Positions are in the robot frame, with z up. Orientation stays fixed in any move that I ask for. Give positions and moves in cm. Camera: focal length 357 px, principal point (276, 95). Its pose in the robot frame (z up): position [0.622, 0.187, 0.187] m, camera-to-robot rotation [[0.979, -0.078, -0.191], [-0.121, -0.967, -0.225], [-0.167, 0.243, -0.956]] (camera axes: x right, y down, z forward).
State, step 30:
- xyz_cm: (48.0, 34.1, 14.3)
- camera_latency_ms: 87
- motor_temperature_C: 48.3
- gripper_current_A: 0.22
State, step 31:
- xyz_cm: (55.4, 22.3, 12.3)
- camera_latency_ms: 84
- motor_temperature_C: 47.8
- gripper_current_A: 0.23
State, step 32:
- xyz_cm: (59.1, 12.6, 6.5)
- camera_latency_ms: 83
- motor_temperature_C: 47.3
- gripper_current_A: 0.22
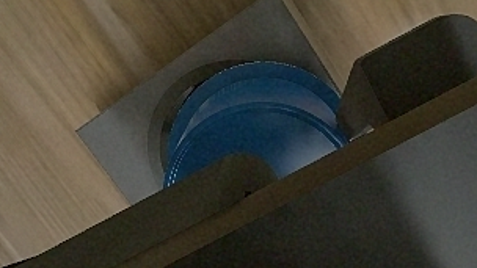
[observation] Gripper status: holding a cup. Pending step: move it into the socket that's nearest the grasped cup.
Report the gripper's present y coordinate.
12.6 cm
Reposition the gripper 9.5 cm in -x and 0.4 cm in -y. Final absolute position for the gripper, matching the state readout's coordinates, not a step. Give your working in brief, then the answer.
Now at (59.1, 12.6, 6.5)
Move by (-9.5, -0.4, 0.0)
x: 59.1 - 9.5 = 49.6
y: 12.6 - 0.4 = 12.2
z: 6.5 + 0.0 = 6.5
Final answer: (49.6, 12.2, 6.5)
